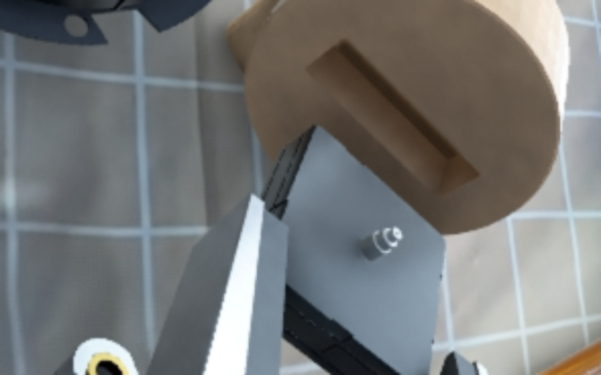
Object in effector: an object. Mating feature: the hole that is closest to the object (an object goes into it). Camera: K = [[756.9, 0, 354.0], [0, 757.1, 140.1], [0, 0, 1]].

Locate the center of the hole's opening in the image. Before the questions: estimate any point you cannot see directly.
(394, 122)
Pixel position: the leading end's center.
(366, 193)
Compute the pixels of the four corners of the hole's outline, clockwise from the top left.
(303, 69), (344, 37), (481, 175), (437, 198)
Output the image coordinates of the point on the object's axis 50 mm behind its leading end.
(331, 326)
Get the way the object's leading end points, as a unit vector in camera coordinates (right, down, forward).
[0.19, -0.60, 0.78]
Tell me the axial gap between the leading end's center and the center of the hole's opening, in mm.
14.4 mm
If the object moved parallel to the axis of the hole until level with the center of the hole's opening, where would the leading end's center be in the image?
(378, 162)
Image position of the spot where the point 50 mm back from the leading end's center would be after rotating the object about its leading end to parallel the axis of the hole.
(314, 329)
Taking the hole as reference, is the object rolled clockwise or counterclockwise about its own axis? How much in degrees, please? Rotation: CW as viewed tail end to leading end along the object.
0 deg
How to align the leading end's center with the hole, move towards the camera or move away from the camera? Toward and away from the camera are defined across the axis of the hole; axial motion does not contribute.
Towards
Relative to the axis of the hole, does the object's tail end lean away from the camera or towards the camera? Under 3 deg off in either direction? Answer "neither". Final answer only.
Towards
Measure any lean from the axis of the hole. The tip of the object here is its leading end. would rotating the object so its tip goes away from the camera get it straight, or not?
no
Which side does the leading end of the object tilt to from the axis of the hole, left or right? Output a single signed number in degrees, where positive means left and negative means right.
4
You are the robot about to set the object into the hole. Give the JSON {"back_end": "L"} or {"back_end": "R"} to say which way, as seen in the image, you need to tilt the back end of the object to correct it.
{"back_end": "L"}
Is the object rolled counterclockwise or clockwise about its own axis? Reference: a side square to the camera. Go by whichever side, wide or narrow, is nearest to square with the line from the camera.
Clockwise
